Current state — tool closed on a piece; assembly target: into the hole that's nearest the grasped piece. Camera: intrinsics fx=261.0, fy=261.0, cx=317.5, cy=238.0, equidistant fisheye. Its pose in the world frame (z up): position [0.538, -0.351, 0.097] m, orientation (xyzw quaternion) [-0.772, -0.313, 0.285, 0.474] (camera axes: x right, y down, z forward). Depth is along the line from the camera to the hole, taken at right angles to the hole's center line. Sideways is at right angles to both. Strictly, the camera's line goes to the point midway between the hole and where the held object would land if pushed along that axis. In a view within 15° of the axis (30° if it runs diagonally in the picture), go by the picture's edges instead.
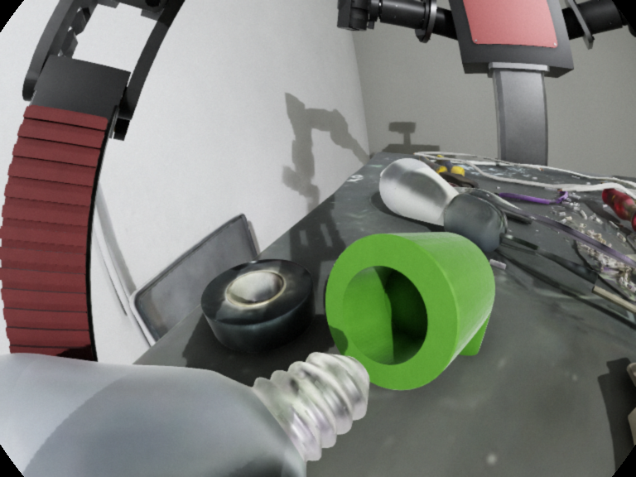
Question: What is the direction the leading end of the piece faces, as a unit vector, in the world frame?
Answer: [-0.01, 0.99, -0.12]
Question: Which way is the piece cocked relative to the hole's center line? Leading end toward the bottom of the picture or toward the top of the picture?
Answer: up
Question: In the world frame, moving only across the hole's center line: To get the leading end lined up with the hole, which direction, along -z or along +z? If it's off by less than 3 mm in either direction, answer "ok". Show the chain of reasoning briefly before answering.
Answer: Move toward the bottom of the picture ≈ -9.3 mm, along [0.74, -0.23, -0.64]
Move to the far side ≈ 9.5 mm, along [-0.68, -0.25, -0.70]
z: -9.3 × -0.64 + 9.5 × -0.7 = -0.7 mm
Final answer: ok
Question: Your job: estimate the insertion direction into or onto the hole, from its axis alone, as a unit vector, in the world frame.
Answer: [0.00, 0.94, -0.33]
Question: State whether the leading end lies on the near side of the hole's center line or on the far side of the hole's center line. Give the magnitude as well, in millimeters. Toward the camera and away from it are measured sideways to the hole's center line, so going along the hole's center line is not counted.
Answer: near side, 9.5 mm
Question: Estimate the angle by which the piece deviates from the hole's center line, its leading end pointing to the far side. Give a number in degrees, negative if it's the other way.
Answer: -9
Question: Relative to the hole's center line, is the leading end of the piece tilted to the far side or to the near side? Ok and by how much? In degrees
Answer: near side, 9°
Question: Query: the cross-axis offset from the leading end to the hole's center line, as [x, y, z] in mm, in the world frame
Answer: [-13.3, -0.2, -0.7]
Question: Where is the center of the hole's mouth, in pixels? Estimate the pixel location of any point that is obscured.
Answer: [380, 317]
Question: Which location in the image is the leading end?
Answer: [358, 369]
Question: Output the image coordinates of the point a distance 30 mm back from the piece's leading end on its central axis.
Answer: [226, 451]
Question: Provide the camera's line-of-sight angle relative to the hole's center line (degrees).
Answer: 40°
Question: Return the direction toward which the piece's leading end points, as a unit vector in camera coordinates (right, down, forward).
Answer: [0.76, -0.25, 0.60]
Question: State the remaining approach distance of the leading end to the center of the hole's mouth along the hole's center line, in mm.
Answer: 25.2 mm
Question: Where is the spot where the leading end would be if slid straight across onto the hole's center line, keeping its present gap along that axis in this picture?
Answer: [316, 342]
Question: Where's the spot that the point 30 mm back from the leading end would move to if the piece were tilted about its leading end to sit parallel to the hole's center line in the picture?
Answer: [216, 429]
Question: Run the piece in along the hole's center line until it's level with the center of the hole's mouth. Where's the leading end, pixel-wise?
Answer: [418, 332]
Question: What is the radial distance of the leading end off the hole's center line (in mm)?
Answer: 13.3 mm
